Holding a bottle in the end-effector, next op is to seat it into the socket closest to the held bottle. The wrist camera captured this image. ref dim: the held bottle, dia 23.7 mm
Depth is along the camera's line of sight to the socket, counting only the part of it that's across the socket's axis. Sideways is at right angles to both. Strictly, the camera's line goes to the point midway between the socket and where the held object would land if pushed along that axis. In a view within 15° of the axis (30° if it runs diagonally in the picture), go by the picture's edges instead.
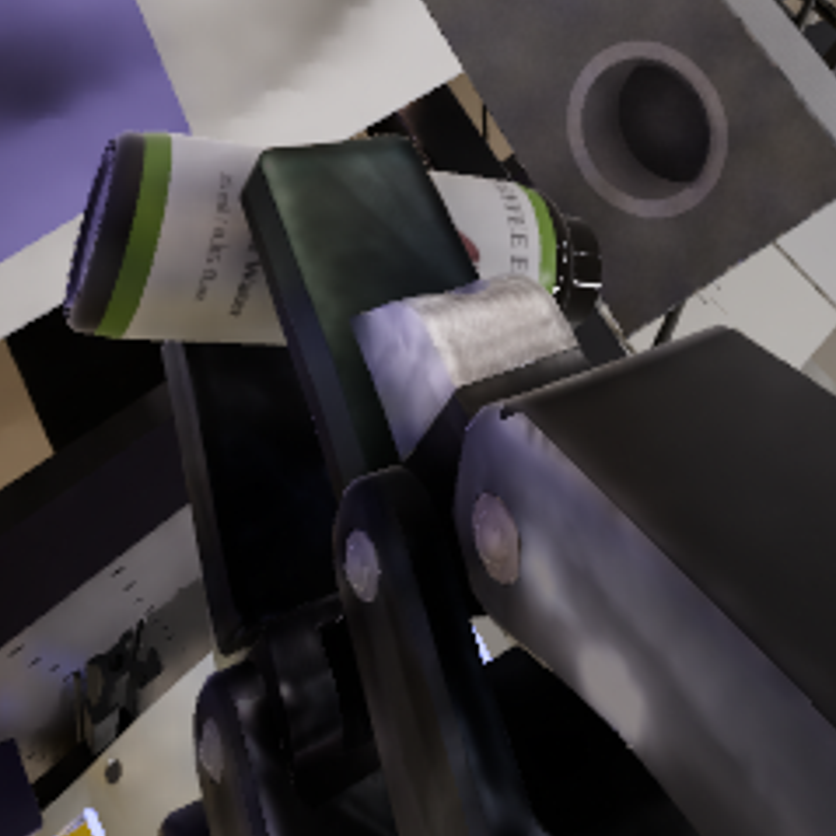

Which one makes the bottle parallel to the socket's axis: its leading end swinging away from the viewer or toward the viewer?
away
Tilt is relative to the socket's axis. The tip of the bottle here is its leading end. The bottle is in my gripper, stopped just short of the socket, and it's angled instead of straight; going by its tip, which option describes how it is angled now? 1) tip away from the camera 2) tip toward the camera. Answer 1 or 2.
2
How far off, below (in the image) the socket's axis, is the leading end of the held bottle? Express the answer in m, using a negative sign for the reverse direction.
+0.0160
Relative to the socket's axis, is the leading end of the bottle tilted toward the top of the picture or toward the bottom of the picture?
down
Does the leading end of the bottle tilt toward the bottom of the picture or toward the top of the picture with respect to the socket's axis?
down
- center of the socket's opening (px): (643, 128)
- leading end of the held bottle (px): (570, 270)
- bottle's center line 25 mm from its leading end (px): (427, 257)
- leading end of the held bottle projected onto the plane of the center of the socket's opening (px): (646, 226)
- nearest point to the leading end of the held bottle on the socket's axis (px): (567, 154)
